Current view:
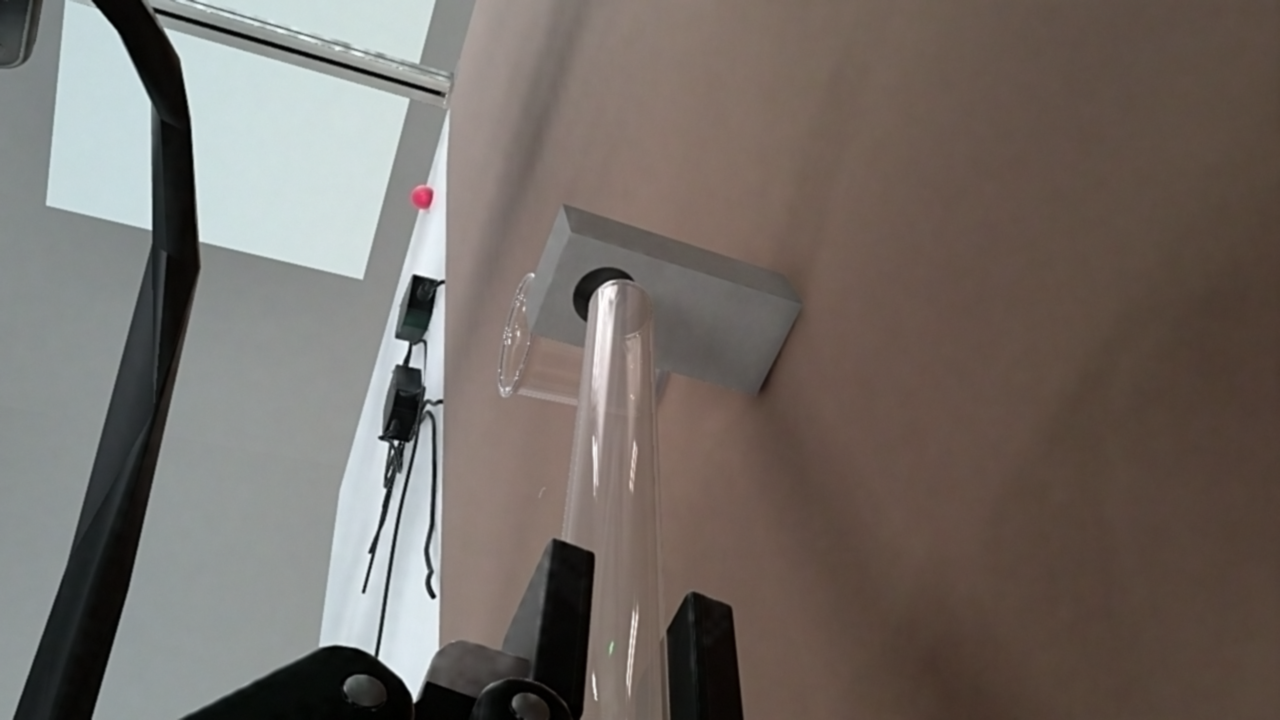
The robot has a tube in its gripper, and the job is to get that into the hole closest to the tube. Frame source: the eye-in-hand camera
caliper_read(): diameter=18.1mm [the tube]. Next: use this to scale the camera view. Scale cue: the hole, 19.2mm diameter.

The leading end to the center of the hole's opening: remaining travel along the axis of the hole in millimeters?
8.8 mm
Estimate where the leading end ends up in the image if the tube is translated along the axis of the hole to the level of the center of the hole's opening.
(616, 295)
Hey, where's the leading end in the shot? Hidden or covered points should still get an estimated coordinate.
(621, 309)
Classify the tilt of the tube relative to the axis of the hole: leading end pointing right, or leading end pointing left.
Right
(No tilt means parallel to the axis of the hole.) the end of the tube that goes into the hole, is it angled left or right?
right
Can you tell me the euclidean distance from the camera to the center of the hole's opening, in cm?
31.0 cm
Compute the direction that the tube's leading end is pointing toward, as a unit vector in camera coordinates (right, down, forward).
[0.00, -0.39, 0.92]
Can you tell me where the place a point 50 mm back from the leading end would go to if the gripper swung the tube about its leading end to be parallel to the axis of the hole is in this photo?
(652, 402)
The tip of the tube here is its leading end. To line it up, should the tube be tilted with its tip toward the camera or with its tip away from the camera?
Tilt it 9.4° with its tip toward the camera.
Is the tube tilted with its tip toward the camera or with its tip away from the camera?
It's tilted 9.4° with its tip away from the camera.
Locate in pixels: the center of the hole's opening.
(605, 297)
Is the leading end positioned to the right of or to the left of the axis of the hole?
Right
